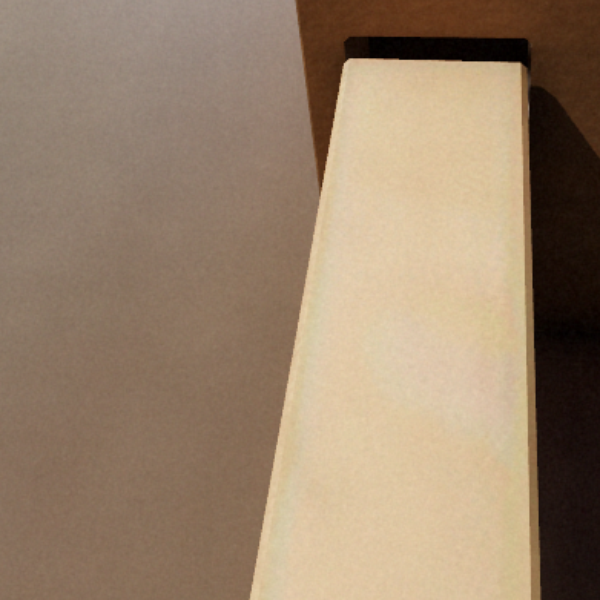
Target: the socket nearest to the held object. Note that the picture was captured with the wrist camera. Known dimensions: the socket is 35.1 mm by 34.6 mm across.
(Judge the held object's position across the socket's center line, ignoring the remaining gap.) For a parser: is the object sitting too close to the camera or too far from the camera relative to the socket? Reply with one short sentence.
It is too far from the camera.
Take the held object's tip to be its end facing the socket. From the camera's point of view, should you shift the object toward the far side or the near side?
The near side
